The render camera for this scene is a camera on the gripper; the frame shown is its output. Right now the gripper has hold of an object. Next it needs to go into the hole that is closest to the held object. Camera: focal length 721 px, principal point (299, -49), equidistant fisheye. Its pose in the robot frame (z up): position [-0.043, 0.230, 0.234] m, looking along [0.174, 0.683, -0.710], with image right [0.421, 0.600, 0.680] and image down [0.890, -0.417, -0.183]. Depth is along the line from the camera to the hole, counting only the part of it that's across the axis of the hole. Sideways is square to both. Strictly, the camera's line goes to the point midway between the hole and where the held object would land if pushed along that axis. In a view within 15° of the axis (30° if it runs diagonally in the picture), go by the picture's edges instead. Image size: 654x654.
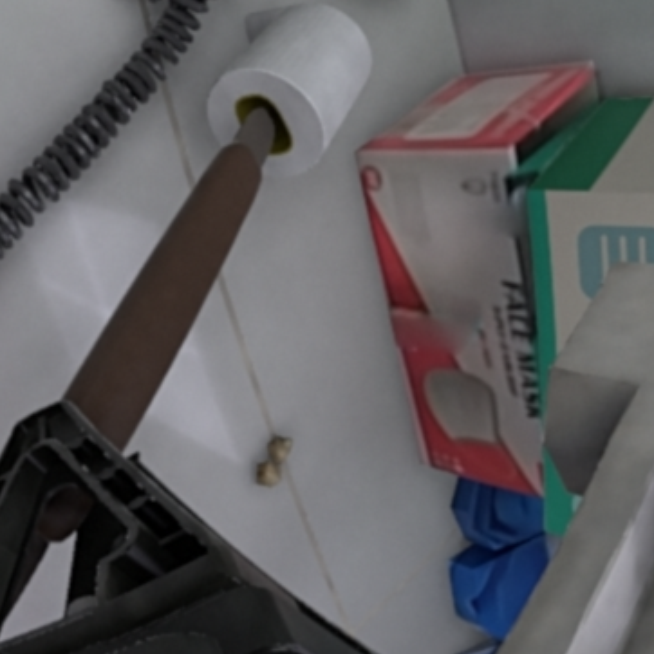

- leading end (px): (268, 117)
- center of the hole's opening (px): (263, 125)
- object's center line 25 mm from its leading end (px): (242, 163)
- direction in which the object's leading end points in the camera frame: [0.27, -0.37, 0.89]
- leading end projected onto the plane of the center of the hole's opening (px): (270, 113)
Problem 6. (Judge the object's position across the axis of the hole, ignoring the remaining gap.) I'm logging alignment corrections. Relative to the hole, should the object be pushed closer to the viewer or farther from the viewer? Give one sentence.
It should be pushed farther from the viewer.
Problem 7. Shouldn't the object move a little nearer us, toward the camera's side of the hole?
No
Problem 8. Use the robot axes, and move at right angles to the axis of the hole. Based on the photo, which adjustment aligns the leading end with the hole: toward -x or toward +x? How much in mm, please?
4 mm +x
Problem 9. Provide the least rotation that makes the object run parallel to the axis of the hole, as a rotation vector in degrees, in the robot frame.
[5, -1, -3]
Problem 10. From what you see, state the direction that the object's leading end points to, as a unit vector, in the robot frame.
[-0.06, 0.92, -0.38]
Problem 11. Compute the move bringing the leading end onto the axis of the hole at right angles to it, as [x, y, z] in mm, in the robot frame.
[3.8, -1.5, -4.8]
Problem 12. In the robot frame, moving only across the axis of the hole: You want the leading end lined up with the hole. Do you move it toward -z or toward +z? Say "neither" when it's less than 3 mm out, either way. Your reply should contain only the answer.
-z
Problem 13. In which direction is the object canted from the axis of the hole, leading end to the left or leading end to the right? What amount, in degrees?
5° left
